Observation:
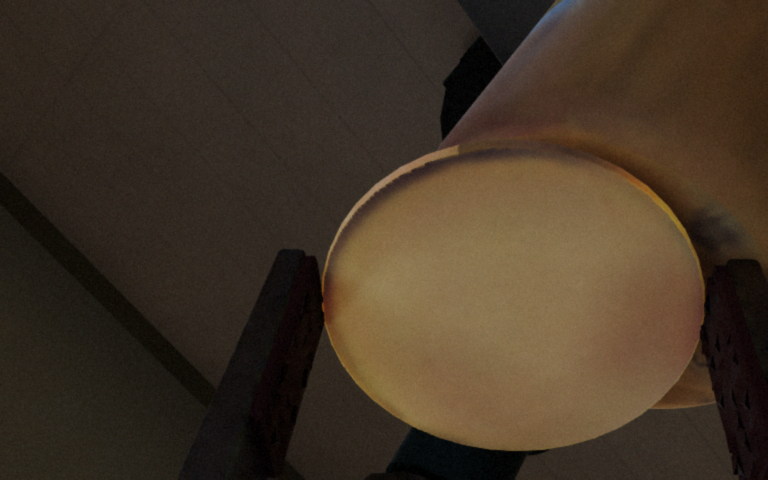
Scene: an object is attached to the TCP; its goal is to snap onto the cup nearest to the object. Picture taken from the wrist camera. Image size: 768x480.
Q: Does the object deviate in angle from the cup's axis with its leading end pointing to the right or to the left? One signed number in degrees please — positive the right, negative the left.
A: -18
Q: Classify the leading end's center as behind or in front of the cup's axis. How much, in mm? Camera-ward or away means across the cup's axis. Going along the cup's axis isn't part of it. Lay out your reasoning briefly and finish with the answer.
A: Leading end at (505, 309), cup at (577, 293)
Gap along the axis ≈ 17.8 mm
Pushed straight on, it lands at (539, 250)
Its miss has a component of 20.8 px toward the viewer
Scale that way ≈ 3.1 px/mm
Offset = 20.8 / 3.1 = 6.7 mm
=> 6.7 mm in front
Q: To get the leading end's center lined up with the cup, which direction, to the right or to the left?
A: right
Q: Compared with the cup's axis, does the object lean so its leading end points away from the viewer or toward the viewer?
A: away
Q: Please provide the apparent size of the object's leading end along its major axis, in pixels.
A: 378
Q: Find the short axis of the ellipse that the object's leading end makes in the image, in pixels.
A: 302
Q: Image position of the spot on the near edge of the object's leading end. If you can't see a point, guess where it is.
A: (565, 144)
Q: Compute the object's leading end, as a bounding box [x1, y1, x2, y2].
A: [325, 138, 700, 441]
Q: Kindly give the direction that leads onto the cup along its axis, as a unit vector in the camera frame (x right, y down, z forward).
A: [0.50, -0.64, 0.58]
